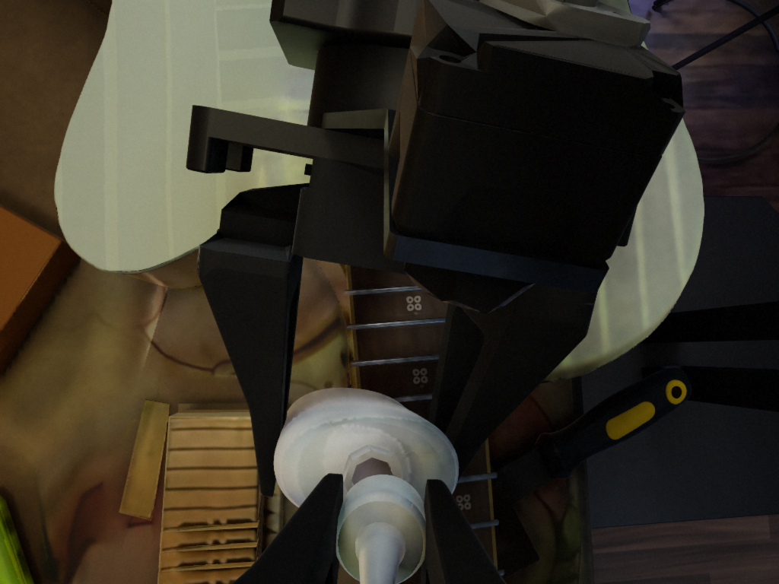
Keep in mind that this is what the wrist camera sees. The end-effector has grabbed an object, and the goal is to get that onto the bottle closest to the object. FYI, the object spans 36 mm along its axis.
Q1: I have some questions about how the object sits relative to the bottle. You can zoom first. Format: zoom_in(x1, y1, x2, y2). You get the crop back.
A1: zoom_in(250, 374, 460, 584)
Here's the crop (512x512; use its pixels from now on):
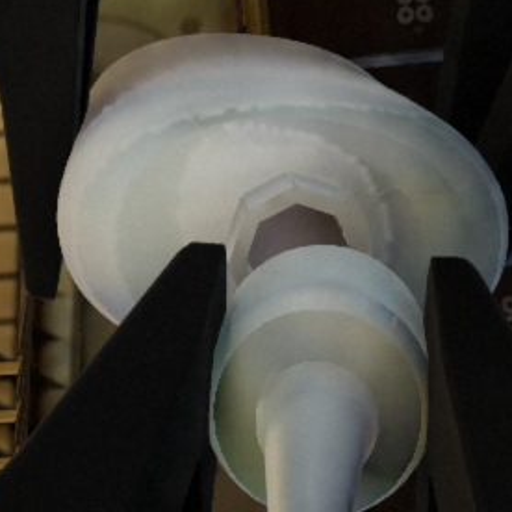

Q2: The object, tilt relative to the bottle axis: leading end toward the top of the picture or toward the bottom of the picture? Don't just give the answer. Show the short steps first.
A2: Leading end at (323, 351)
20 mm back along its center line: (312, 470)
If it were straight, that would be at (360, 441)
The difference has a component of 28.4 px toward the bottom of the picture
At about 16.48 px/mm, that's 28.4 / 16.48 = 1.7 mm
Its tail end leans asin(1.7 / 20) = 5° that way, so its leading end points toward the top of the picture
Answer: Up

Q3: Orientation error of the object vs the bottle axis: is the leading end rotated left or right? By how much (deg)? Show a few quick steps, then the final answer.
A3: Leading end at (323, 351)
20 mm back along its center line: (312, 470)
If it were straight, that would be at (360, 441)
The difference has a component of 46.9 px left
At about 15.71 px/mm, that's 46.9 / 15.71 = 3.0 mm
Its tail end leans asin(3.0 / 20) = 9° that way, so its leading end points right
Answer: 9° right

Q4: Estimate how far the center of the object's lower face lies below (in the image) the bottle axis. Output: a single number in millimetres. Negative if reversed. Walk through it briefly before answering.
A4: Leading end at (323, 351), bottle at (300, 258)
Gap along the axis ≈ 13.7 mm
Pushed straight on, it lands at (304, 306)
Its miss has a component of 48.1 px toward the bottom of the picture
Scale that way ≈ 11.84 px/mm
Offset = 48.1 / 11.84 = 4.1 mm
Answer: 4.1

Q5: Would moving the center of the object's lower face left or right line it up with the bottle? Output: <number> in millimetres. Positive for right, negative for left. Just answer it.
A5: -0.4
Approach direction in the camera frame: [-0.13, 0.10, 0.99]
